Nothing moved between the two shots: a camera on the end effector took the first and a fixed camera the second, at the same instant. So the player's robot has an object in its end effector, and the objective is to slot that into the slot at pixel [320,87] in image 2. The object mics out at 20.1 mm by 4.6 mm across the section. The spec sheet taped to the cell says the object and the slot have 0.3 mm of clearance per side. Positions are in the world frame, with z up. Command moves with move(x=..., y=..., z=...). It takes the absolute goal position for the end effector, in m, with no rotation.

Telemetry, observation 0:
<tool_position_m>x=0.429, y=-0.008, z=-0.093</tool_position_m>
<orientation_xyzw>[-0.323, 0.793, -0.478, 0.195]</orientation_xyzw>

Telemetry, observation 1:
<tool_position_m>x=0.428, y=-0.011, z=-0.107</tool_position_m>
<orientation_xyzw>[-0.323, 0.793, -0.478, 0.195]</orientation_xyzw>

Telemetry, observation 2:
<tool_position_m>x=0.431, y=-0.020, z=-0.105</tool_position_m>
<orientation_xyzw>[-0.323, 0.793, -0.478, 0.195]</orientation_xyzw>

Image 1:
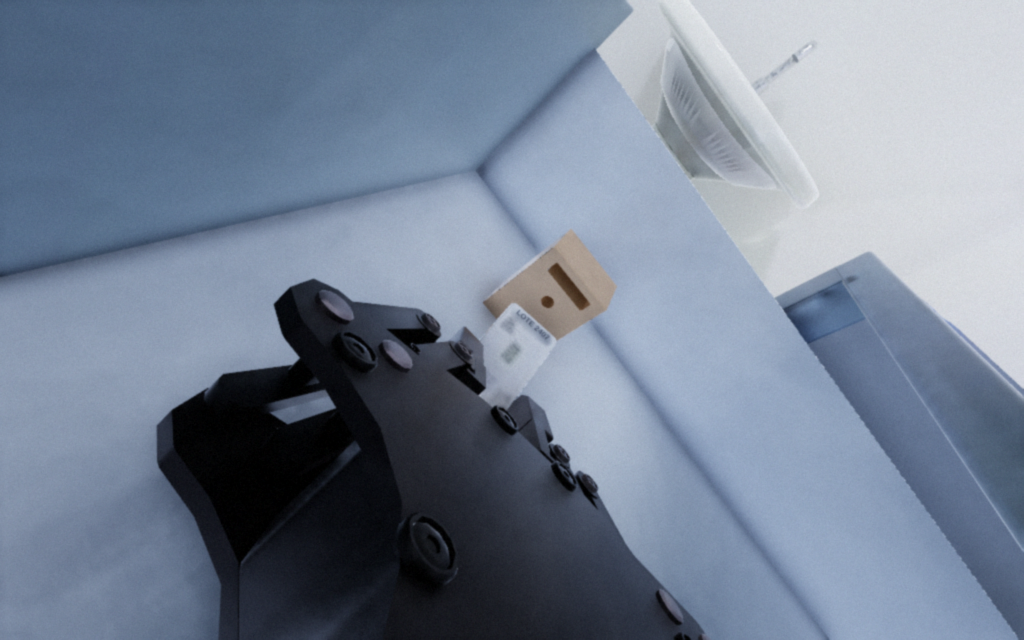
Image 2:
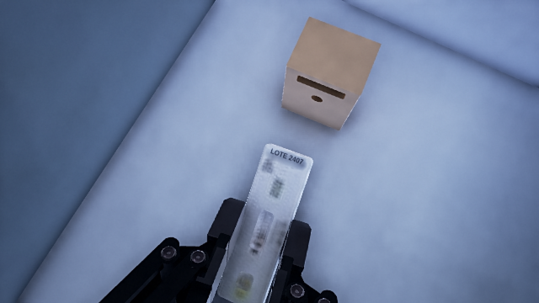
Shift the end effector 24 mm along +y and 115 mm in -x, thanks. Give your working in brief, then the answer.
Now at x=0.431, y=-0.020, z=-0.105
Move by x=-0.115, y=0.024, z=0.000
x: 0.431 - 0.115 = 0.316
y: -0.020 + 0.024 = 0.004
z: -0.105 + 0.000 = -0.105
Answer: move(x=0.316, y=0.004, z=-0.105)

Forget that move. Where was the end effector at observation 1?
x=0.428, y=-0.011, z=-0.107
